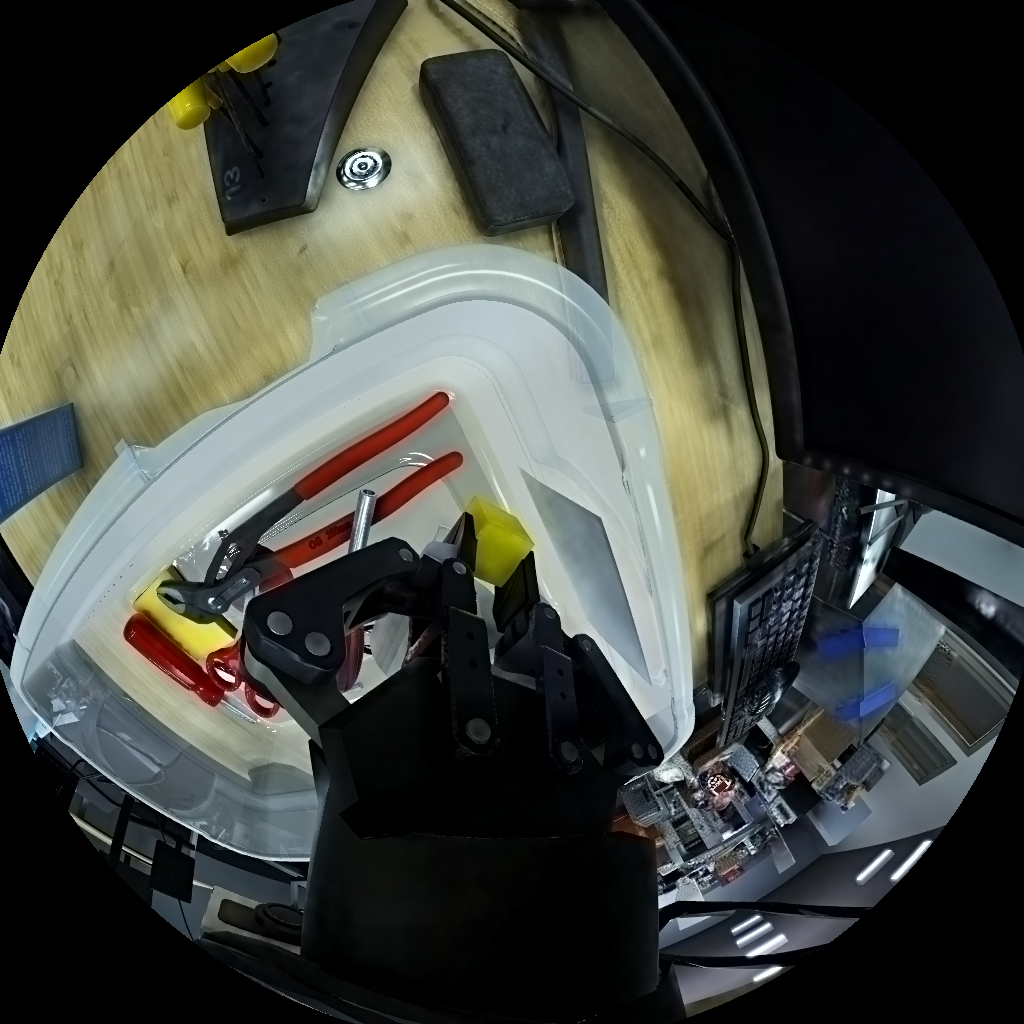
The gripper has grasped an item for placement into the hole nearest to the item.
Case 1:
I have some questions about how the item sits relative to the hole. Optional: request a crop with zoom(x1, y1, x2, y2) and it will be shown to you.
zoom(360, 470, 530, 640)
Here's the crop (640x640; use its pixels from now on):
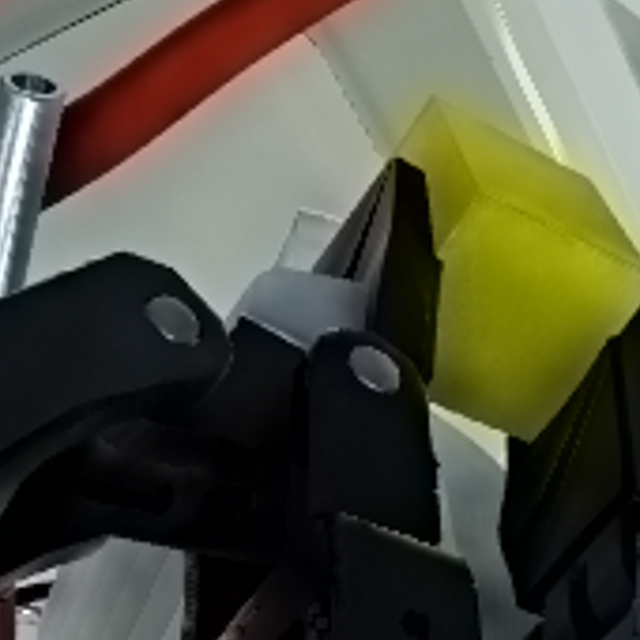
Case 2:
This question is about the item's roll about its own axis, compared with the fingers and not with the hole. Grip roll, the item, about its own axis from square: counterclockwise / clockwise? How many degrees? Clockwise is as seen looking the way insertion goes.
11° counterclockwise
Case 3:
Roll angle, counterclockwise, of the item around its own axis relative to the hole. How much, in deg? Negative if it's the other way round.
7
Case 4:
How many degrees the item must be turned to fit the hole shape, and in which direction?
7° clockwise
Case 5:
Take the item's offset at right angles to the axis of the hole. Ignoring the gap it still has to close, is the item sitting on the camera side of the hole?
No
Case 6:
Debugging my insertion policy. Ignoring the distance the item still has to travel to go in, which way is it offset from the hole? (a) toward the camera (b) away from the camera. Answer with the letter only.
b
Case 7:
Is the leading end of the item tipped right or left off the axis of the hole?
Left
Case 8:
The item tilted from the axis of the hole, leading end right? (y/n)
No
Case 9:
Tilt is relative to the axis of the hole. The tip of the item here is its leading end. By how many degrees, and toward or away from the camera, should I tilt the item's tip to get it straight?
3 degrees, away from the camera.
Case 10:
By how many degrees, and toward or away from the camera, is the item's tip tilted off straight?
3 degrees, toward the camera.
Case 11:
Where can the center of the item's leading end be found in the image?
[425, 349]
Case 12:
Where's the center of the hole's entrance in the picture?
[355, 494]
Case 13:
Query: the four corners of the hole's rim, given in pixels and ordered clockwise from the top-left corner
[256, 398], [440, 462], [465, 595], [255, 530]
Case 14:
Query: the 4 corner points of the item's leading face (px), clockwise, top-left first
[322, 255], [483, 329], [535, 446], [355, 373]
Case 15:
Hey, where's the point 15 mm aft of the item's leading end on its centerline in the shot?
[494, 252]
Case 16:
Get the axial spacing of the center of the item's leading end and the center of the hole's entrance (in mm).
18.1
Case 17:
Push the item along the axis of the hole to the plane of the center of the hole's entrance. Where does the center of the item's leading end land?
[363, 462]
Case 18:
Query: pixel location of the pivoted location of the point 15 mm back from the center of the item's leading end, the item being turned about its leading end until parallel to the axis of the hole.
[481, 247]
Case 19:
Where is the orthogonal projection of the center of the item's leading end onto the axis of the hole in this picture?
[419, 378]
